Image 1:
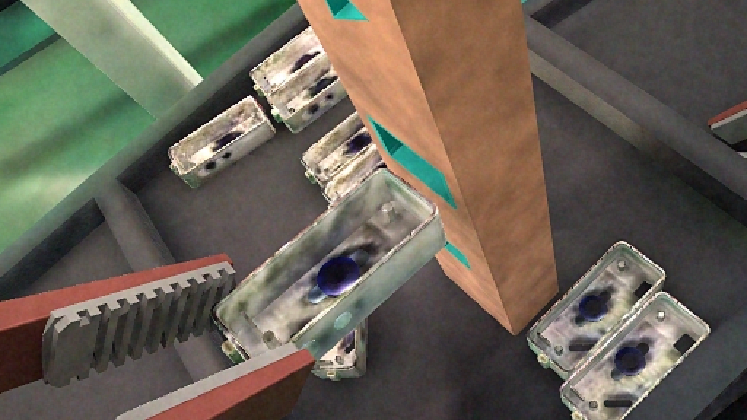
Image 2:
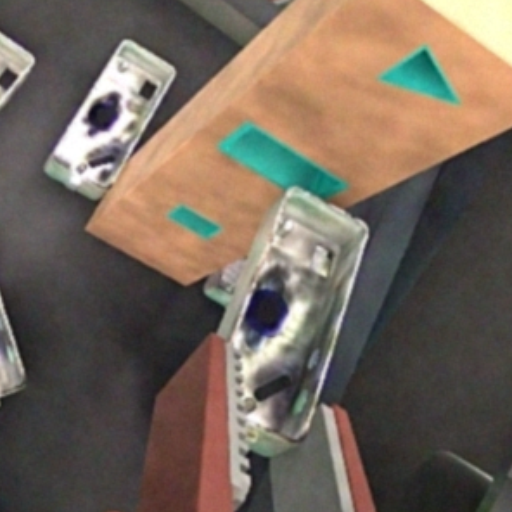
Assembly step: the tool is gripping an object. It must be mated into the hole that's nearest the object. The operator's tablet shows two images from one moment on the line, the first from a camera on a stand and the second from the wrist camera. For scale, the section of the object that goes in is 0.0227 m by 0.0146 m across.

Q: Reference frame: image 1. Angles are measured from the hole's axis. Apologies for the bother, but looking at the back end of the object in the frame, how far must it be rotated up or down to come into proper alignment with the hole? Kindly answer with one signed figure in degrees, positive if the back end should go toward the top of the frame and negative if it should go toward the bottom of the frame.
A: -3°

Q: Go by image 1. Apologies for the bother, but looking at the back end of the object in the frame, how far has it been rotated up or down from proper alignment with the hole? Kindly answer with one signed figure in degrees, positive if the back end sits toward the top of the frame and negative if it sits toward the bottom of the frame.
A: +3°

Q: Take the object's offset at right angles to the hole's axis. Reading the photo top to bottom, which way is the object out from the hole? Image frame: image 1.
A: Toward the bottom

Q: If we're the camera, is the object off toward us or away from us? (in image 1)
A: toward us

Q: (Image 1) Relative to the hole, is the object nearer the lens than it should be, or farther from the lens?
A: Nearer

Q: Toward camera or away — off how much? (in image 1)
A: 10 mm toward the camera.

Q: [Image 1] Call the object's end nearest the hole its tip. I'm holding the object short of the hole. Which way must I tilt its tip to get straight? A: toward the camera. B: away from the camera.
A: A

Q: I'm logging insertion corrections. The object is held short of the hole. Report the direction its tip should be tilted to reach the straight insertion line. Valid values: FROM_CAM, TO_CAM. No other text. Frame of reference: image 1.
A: TO_CAM

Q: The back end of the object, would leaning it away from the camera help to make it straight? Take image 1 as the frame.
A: Yes
